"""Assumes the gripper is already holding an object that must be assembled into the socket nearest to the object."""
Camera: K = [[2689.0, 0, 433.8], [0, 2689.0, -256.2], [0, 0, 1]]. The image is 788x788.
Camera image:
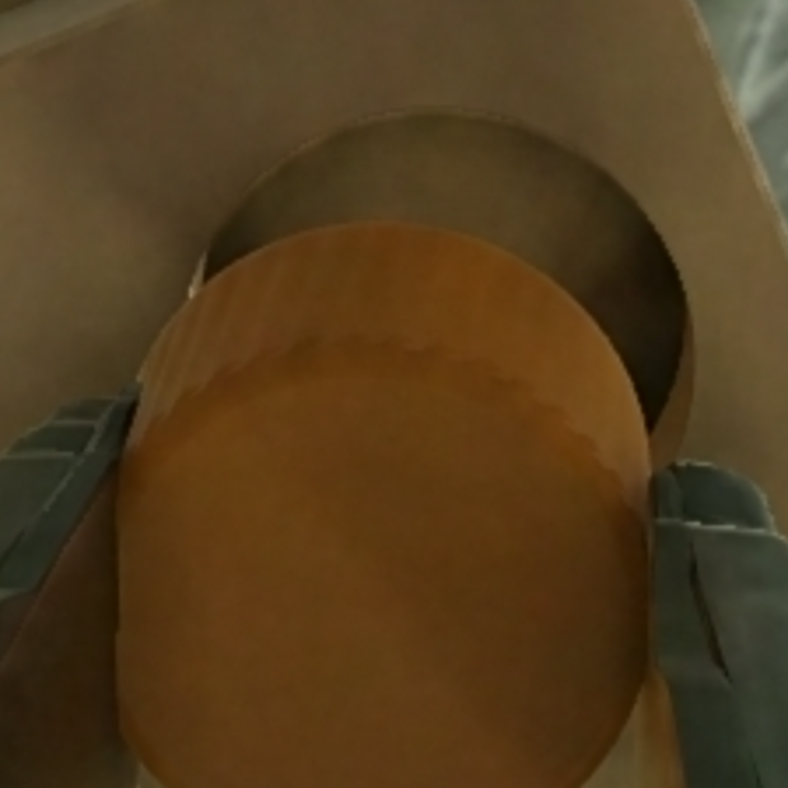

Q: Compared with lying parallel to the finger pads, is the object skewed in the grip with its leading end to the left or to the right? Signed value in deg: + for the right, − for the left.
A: -1
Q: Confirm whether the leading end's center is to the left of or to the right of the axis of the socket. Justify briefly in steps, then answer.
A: Leading end at (384, 473), socket at (437, 361)
Gap along the axis ≈ 10.4 mm
Pushed straight in, it lands at (393, 406)
Its miss has a component of 37.9 px to the left
Scale that way ≈ 17.56 px/mm
Offset = 37.9 / 17.56 = 2.2 mm
Answer: Left
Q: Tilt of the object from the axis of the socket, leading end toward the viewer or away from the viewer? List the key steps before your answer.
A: Leading end at (384, 473)
10 mm back along its center line: (372, 563)
If it were straight, that would be at (373, 547)
The difference has a component of 16.3 px away from the viewer
At about 19.5 px/mm, that's 16.3 / 19.5 = 0.8 mm
Its tail end leans asin(0.8 / 10) = 5° that way, so its leading end points toward the viewer
Answer: Toward
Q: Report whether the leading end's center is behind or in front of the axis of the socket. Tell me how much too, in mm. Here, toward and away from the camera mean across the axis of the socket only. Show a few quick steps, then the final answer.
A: Leading end at (384, 473), socket at (437, 361)
Gap along the axis ≈ 10.4 mm
Pushed straight in, it lands at (393, 406)
Its miss has a component of 50.2 px away from the viewer
Scale that way ≈ 17.05 px/mm
Offset = 50.2 / 17.05 = 2.9 mm
Answer: 2.9 mm behind
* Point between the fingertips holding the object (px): (380, 381)
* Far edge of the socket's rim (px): (407, 607)
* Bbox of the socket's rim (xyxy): [182, 109, 694, 608]
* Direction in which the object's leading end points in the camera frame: [0.04, -0.18, 0.98]
